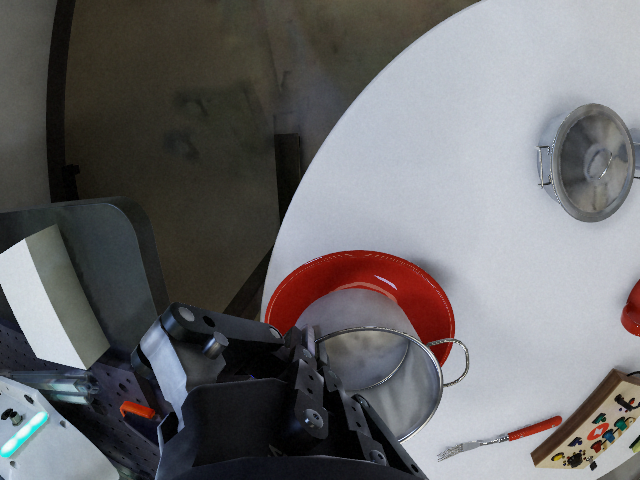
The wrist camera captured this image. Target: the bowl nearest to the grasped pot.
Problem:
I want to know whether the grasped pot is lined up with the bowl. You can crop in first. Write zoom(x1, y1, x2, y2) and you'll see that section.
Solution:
zoom(210, 160, 530, 480)
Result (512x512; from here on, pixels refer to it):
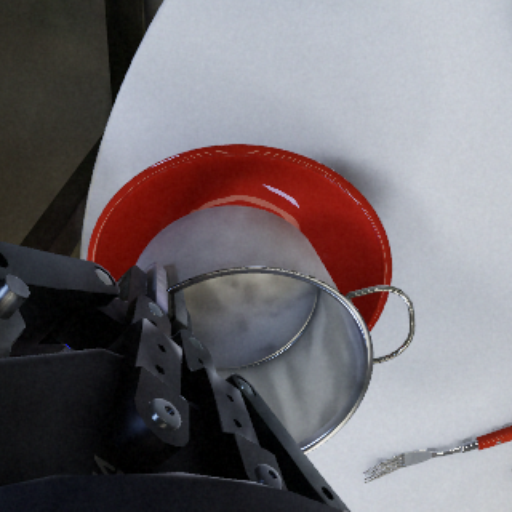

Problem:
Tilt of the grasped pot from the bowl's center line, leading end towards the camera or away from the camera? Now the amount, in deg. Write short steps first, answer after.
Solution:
If it were straight, the grasped pot would be seen about 38° from end-on
It's seen about 29° from end-on
Its back end leans 38 - 29 = 9° towards the camera, so its leading end points away from the camera
Answer: Away, 9 deg

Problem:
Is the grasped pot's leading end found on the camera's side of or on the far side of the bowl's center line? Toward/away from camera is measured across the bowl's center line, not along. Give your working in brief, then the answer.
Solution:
Leading end at (227, 294), bowl at (238, 290)
Gap along the axis ≈ 24.9 mm
Pushed straight in, it lands at (230, 264)
Its miss has a component of 25.2 px towards the camera
Scale that way ≈ 1.56 px/mm
Offset = 25.2 / 1.56 = 16.2 mm
Answer: Camera's side

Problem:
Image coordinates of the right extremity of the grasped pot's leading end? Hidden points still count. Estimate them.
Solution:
(320, 293)

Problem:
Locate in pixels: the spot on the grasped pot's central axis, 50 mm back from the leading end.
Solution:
(238, 356)

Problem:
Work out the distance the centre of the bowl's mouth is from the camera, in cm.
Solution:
27.5 cm

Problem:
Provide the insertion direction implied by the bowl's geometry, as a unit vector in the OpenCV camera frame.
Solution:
[0.14, -0.34, 0.93]

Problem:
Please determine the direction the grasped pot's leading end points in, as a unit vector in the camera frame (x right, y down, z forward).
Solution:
[0.01, -0.18, 0.98]
